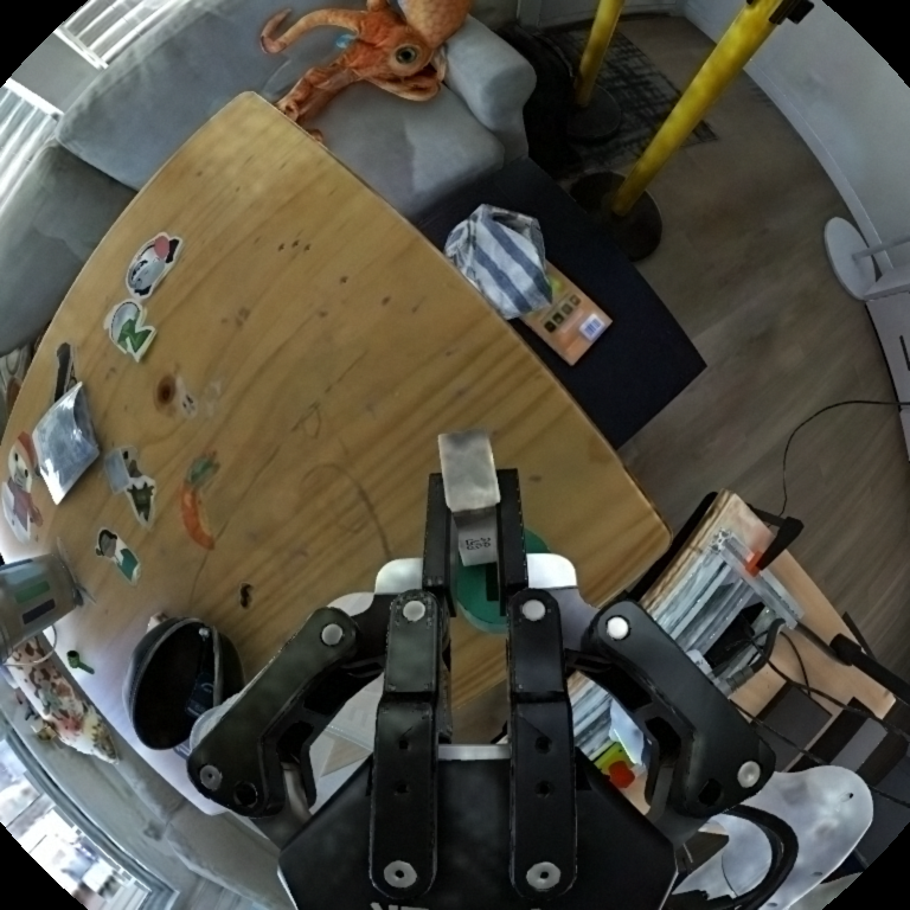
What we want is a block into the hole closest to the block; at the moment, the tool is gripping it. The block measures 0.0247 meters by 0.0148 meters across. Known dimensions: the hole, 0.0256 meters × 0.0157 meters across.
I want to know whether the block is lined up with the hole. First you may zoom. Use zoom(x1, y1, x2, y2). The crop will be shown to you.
zoom(280, 410, 550, 680)
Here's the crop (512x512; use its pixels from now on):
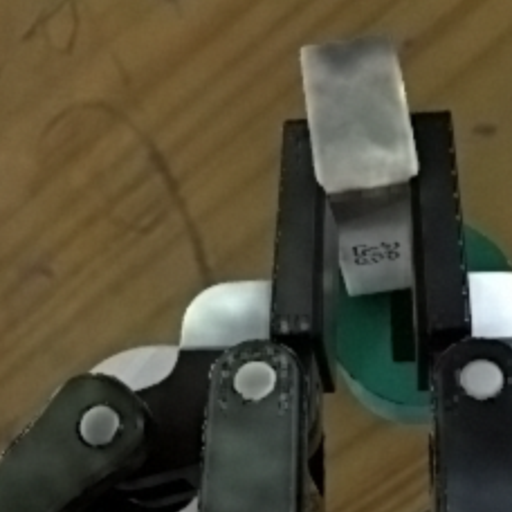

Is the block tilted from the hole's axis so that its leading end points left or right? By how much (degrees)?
0 degrees

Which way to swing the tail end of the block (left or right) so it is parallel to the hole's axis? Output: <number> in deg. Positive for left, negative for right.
0

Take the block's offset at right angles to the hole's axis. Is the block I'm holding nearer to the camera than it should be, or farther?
It's farther than it should be.

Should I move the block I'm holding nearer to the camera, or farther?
I should move it nearer.

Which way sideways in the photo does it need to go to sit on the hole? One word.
right

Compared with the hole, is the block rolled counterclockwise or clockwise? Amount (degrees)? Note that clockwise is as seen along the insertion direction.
7 degrees counterclockwise

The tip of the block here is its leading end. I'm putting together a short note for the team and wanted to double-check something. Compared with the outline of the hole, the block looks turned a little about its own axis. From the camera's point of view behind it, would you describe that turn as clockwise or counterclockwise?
Counterclockwise

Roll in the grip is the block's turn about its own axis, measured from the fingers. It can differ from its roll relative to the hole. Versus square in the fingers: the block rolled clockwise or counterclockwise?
Counterclockwise

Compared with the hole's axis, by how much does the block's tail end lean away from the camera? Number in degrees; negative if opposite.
-3
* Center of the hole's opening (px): (424, 307)
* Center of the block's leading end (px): (372, 242)
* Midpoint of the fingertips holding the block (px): (371, 153)
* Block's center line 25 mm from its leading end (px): (369, 211)
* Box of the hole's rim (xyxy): [388, 253, 461, 362]
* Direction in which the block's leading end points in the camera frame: [0.08, 0.45, 0.89]

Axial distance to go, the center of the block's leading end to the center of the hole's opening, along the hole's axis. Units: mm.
Unclear from nearly end-on: roughly 0 to 16 mm. A side view would help.
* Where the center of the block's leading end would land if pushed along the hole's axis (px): (372, 244)
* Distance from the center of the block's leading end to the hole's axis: 19.8 mm
